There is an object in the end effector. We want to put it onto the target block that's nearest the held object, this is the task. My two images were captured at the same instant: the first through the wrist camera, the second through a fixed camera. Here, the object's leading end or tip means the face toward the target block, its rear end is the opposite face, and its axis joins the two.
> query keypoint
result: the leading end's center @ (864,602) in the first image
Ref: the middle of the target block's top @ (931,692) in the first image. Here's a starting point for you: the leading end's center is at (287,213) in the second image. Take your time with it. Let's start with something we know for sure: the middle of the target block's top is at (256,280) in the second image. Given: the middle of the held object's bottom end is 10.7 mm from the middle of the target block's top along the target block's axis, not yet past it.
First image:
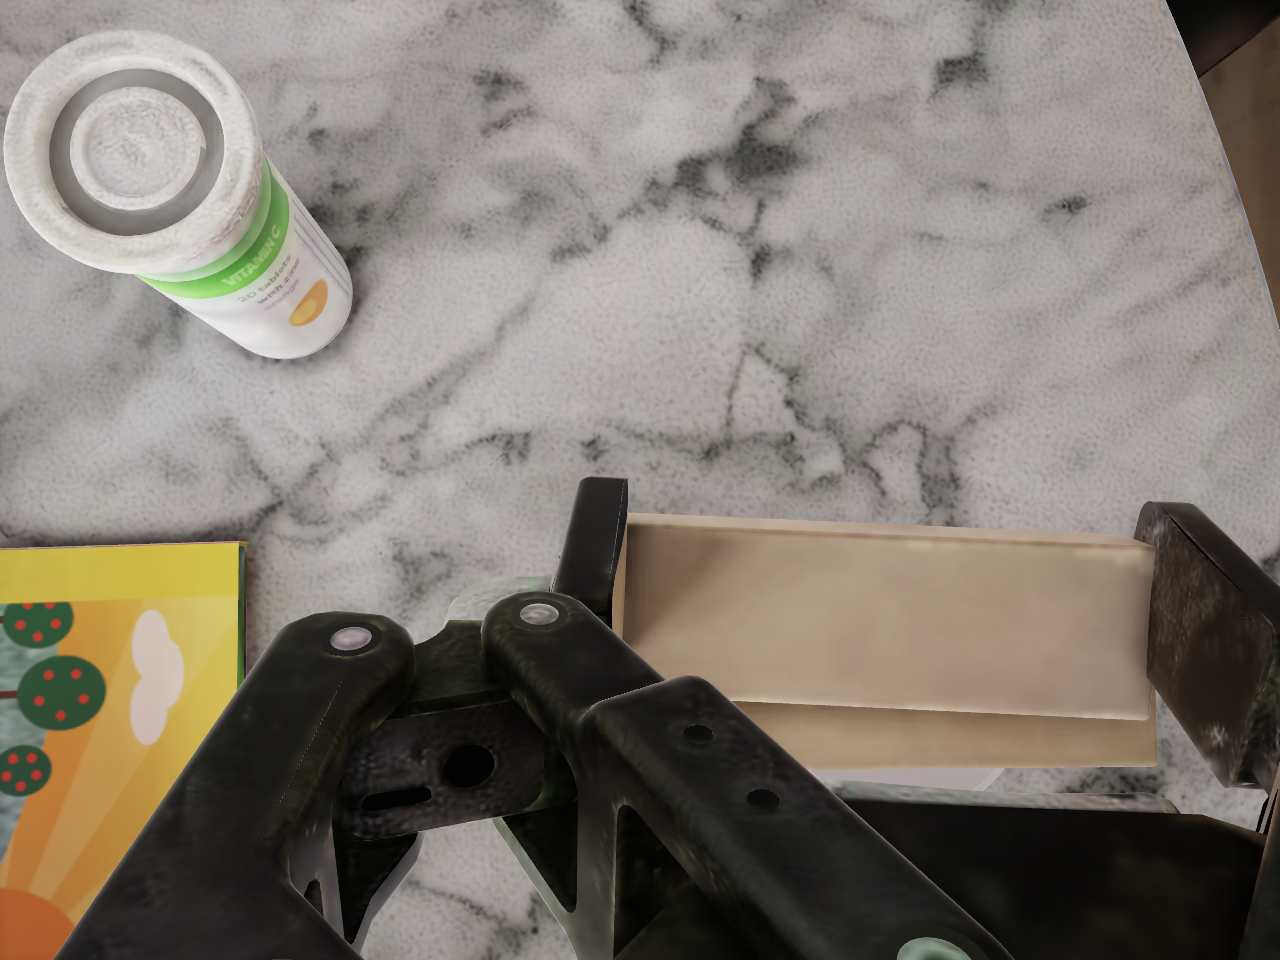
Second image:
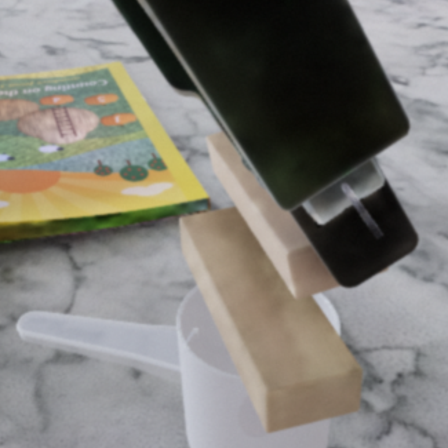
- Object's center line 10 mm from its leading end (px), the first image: (877,616)
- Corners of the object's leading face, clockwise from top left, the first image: (618,511), (1123,533), (1110,694), (612,670)
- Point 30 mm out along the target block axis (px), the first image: (1005,718)
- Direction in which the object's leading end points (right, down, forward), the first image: [0.03, -0.08, 1.00]
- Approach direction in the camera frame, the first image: [-0.07, 0.08, 0.99]
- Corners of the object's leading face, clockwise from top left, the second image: (213,172), (280,151), (390,271), (296,301)
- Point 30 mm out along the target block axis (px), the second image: (257,190)
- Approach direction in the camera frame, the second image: [0.08, 0.89, 0.45]
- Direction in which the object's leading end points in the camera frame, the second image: [0.26, 0.89, 0.39]
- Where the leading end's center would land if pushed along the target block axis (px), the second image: (286,243)
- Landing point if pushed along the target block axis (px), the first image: (846,600)
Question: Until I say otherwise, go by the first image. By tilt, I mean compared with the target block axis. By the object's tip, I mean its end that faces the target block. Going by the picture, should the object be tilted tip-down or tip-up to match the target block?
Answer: tip-down
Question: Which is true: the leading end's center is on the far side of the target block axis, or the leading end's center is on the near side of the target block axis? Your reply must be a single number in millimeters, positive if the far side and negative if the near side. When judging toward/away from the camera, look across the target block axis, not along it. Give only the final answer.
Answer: -16.5
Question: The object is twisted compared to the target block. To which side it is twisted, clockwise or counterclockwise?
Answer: Clockwise
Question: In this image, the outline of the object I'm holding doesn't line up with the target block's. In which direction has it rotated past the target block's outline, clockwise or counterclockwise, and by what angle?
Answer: Clockwise, 1.7°.
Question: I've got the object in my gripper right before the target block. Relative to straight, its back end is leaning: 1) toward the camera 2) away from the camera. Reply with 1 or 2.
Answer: 1
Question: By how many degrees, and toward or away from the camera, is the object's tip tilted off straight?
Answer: 3.0 degrees, away from the camera.
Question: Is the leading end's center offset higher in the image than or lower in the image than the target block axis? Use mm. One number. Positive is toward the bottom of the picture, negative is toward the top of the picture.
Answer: -11.0
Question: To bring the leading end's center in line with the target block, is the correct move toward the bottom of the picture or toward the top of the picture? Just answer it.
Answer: Down
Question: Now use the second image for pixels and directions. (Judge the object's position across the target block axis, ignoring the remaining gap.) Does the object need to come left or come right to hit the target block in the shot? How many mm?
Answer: Left, 8.2 mm
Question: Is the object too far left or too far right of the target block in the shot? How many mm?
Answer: Right, 8.2 mm
